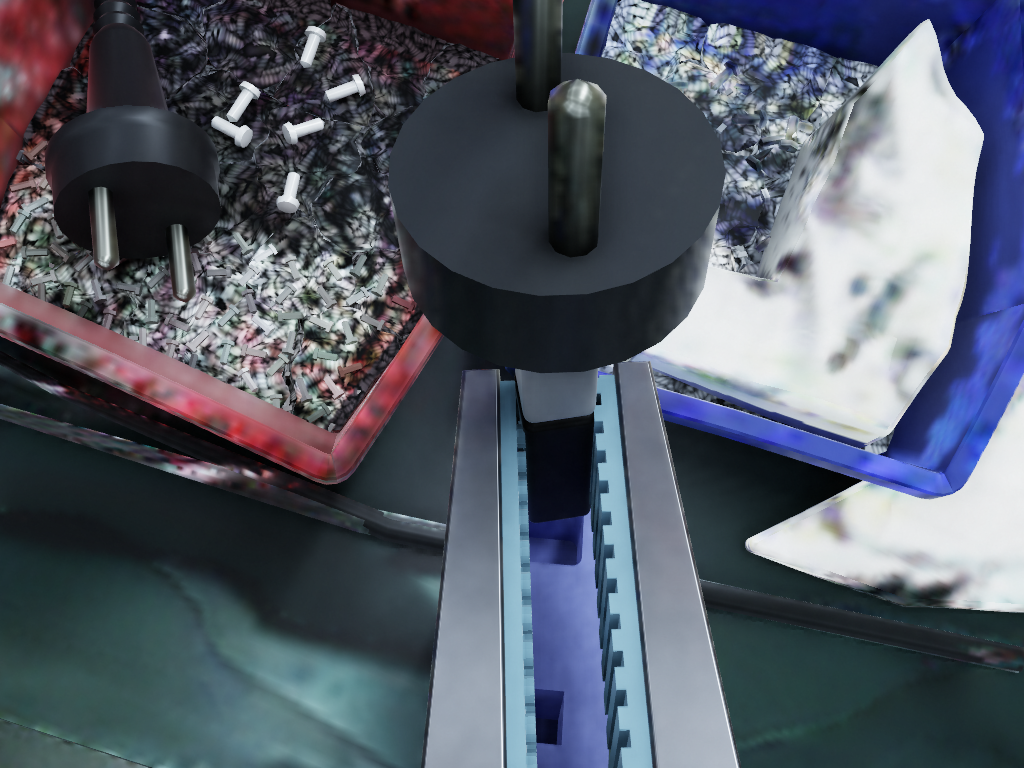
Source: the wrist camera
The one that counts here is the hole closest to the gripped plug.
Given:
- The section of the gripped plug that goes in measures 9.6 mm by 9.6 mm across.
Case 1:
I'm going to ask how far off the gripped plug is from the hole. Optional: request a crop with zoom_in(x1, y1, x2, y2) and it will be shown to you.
zoom_in(310, 320, 630, 640)
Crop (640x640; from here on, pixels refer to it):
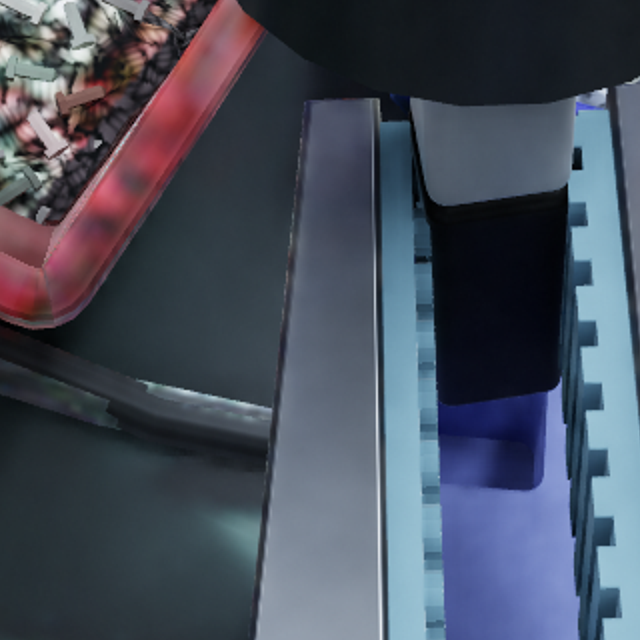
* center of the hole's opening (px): (477, 424)
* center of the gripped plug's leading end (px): (489, 347)
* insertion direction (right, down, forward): [-0.04, 0.60, 0.80]
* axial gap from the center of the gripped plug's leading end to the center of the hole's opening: 17.4 mm
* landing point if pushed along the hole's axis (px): (473, 457)
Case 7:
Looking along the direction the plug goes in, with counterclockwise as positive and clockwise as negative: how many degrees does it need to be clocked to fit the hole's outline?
-13.4°
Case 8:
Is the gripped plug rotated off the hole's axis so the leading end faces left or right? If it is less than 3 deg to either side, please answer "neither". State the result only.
right
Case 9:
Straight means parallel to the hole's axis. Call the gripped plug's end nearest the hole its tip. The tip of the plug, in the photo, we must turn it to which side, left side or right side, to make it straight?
left
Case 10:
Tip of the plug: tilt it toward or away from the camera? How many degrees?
Toward, 4.1°
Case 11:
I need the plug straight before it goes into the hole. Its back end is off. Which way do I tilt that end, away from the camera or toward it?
Away from the camera.
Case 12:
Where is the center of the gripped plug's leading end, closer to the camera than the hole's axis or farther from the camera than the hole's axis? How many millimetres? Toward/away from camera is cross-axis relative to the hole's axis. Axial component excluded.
closer, 3.0 mm
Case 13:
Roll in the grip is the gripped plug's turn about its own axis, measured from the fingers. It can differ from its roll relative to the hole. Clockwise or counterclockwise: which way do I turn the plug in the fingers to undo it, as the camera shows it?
clockwise
